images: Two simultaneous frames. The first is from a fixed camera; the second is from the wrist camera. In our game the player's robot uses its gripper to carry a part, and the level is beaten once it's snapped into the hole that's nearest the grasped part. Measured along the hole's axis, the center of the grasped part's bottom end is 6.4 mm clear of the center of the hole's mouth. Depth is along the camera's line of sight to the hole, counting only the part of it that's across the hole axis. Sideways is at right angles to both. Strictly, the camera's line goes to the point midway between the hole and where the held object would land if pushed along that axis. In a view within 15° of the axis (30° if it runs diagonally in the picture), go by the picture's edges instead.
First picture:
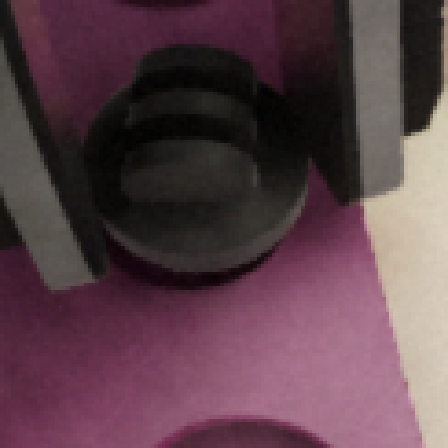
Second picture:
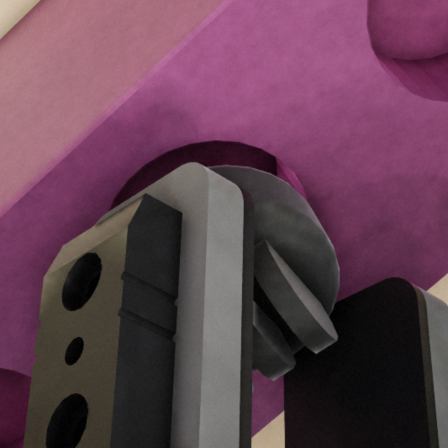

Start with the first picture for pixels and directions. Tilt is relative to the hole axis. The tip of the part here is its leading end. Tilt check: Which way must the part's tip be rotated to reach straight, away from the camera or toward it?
The tip must be rotated 3° away from the camera.
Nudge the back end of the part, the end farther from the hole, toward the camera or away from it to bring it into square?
Toward the camera
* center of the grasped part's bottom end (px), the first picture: (199, 180)
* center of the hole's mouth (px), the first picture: (187, 194)
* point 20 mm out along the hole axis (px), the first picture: (174, 135)
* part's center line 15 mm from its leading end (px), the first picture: (190, 126)
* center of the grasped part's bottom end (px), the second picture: (217, 251)
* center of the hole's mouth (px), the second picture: (209, 234)
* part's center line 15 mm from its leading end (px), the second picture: (252, 328)
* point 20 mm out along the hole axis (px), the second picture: (261, 327)
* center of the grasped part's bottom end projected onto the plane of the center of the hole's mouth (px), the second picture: (202, 223)
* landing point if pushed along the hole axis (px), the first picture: (202, 196)
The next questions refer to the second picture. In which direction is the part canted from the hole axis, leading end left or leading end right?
right
